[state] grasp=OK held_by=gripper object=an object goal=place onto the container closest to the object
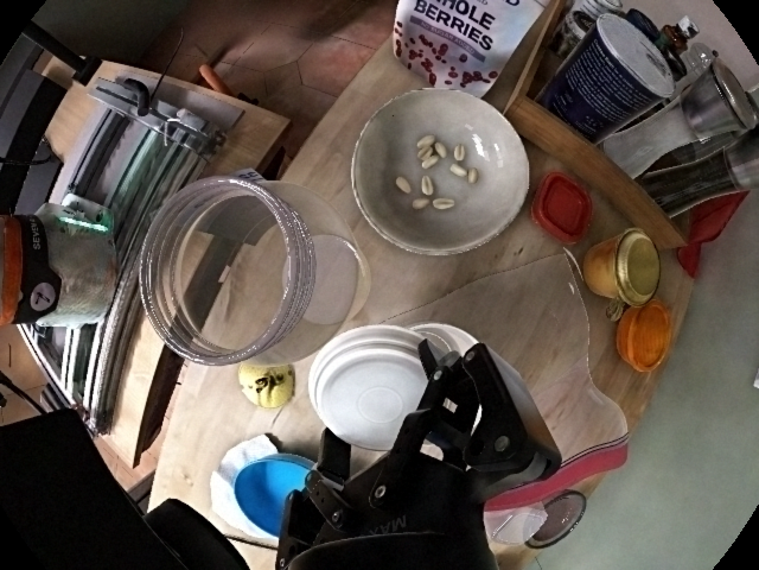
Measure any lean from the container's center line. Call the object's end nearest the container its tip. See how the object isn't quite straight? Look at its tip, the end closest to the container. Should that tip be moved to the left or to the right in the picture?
Left
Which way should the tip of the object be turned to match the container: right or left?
Left
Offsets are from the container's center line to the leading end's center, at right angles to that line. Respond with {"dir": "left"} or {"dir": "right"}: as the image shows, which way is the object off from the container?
{"dir": "left"}
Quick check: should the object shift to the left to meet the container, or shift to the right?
It should shift to the right.
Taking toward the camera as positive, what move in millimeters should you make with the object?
-9 mm
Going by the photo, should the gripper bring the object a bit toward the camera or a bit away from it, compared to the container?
A bit away from the camera, 9 mm.
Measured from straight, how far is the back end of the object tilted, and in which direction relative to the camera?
12.1°, away from the camera
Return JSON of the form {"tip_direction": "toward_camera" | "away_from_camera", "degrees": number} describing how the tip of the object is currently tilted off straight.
{"tip_direction": "toward_camera", "degrees": 12.1}
